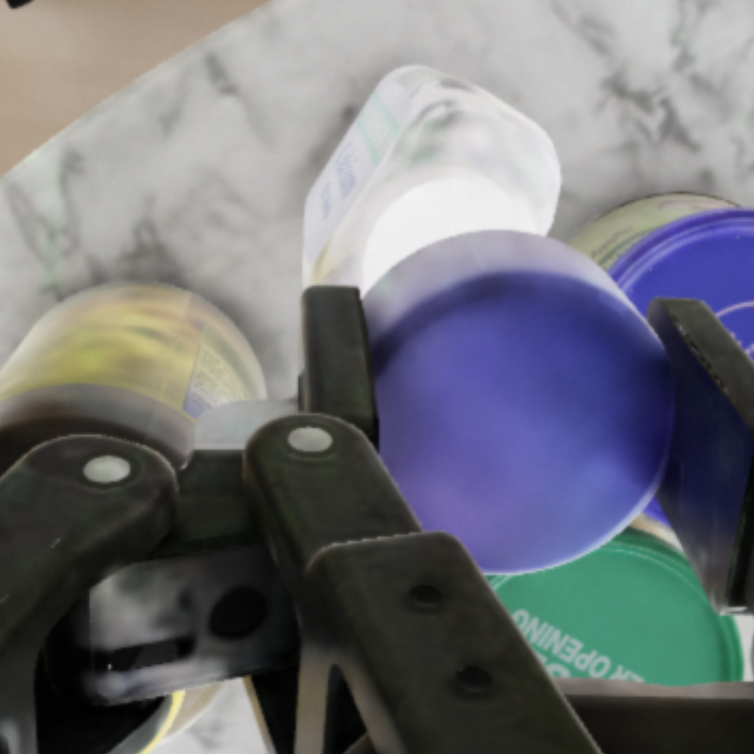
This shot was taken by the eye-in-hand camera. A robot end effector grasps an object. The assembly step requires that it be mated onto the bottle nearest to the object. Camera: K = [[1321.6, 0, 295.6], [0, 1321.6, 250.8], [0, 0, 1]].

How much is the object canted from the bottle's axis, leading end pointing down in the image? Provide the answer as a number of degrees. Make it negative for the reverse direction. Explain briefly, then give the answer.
Leading end at (487, 373)
10 mm back along its center line: (502, 406)
If it were straight, that would be at (499, 397)
The difference has a component of 8.6 px down in the image
At about 7.83 px/mm, that's 8.6 / 7.83 = 1.1 mm
Its back end leans asin(1.1 / 10) = 6° that way, so its leading end points up in the image
Final answer: -6
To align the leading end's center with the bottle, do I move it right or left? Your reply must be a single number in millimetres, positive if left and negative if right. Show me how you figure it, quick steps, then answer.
Leading end at (487, 373), bottle at (453, 267)
Gap along the axis ≈ 94.4 mm
Pushed straight on, it lands at (419, 233)
Its miss has a component of 34.2 px left
Scale that way ≈ 5.01 px/mm
Offset = 34.2 / 5.01 = 6.8 mm
Final answer: -6.8
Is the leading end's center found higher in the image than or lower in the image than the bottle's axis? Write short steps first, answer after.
Leading end at (487, 373), bottle at (453, 267)
Gap along the axis ≈ 94.4 mm
Pushed straight on, it lands at (419, 233)
Its miss has a component of 34.9 px up in the image
Scale that way ≈ 4.9 px/mm
Offset = 34.9 / 4.9 = 7.1 mm
Final answer: higher
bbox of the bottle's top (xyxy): [363, 178, 544, 355]
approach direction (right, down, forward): [0.00, -0.21, 0.98]
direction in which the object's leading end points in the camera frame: [-0.05, -0.31, 0.95]
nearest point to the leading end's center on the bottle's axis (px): (538, 425)
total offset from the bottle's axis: 9.9 mm
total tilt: 7 degrees
